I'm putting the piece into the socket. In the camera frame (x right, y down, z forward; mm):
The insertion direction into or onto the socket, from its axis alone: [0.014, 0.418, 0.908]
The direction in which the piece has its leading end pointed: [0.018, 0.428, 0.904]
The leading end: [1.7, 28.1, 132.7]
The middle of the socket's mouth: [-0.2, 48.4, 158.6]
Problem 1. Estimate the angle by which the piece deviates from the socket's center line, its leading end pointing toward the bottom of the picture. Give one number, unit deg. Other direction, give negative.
1

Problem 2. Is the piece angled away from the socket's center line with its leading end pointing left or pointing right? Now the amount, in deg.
0°

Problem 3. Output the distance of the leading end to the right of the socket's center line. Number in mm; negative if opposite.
2.3

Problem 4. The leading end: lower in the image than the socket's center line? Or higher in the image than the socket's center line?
Higher
